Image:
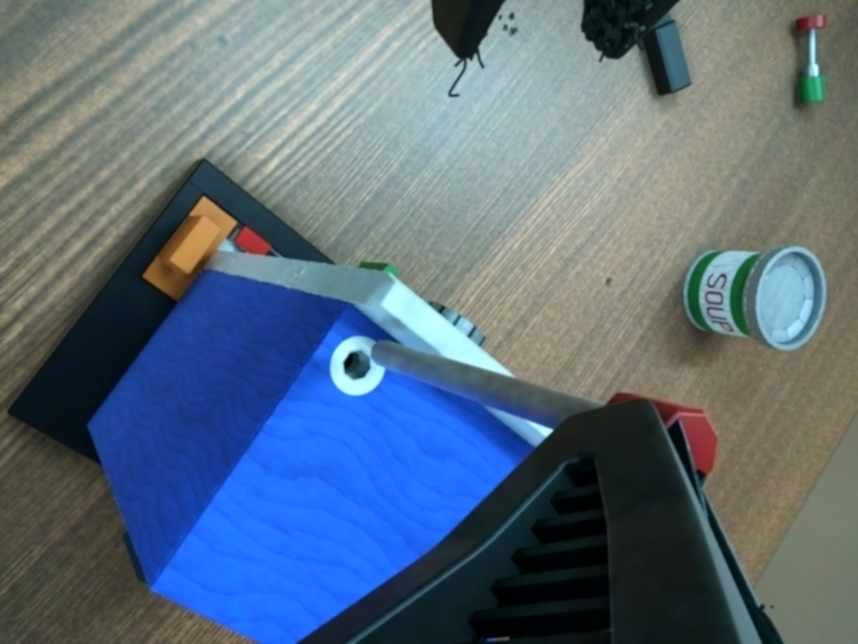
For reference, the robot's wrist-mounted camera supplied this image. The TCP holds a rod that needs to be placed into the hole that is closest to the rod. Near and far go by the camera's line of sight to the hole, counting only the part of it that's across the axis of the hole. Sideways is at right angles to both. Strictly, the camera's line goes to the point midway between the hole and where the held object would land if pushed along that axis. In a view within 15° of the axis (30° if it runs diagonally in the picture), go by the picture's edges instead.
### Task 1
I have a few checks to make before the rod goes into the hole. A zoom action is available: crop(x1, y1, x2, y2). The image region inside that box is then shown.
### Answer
crop(300, 280, 430, 410)
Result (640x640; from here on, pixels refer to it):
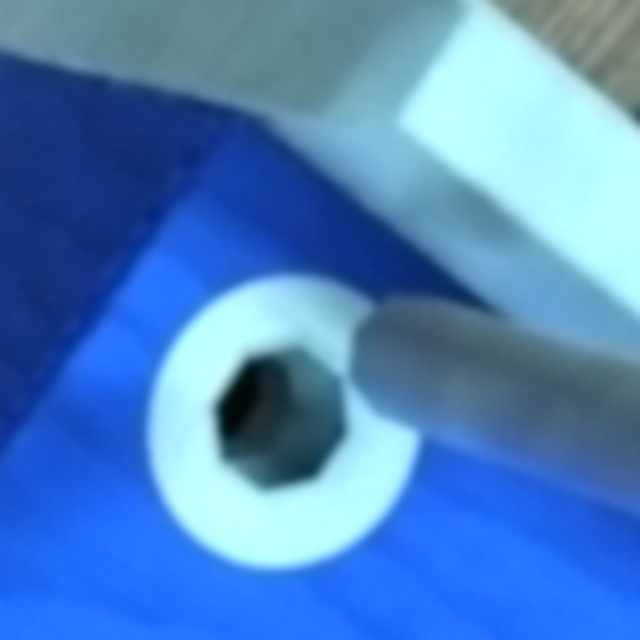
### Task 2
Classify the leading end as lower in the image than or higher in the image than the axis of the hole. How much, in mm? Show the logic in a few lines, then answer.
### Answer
Leading end at [373, 347], hole at [287, 421]
Gap along the axis ≈ 14.5 mm
Pushed straight in, it lands at [277, 314]
Its miss has a component of 96.5 px toward the top of the picture
Scale that way ≈ 16.3 px/mm
Offset = 96.5 / 16.3 = 5.9 mm
=> higher, 5.9 mm
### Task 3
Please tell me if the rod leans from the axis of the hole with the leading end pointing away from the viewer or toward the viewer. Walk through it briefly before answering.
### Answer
If it were straight, the rod would be seen about 26° from end-on
It's seen about 23° from end-on
Its rear end leans 26 - 23 = 3° toward the viewer, so its leading end points away from the viewer
=> away
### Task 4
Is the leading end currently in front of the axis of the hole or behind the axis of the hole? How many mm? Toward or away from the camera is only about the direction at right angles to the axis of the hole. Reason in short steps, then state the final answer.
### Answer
Leading end at [373, 347], hole at [287, 421]
Gap along the axis ≈ 14.5 mm
Pushed straight in, it lands at [277, 314]
Its miss has a component of 48.1 px toward the viewer
Scale that way ≈ 14.84 px/mm
Offset = 48.1 / 14.84 = 3.2 mm
=> in front, 3.2 mm
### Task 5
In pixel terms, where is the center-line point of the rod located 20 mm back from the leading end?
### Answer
[515, 394]
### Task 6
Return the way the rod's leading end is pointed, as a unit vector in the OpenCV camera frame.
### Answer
[-0.44, -0.09, 0.89]
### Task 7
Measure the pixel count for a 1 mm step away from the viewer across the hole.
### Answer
14.8
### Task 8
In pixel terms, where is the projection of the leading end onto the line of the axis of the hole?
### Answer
[384, 460]
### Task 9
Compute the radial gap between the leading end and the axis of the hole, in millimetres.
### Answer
6.7 mm
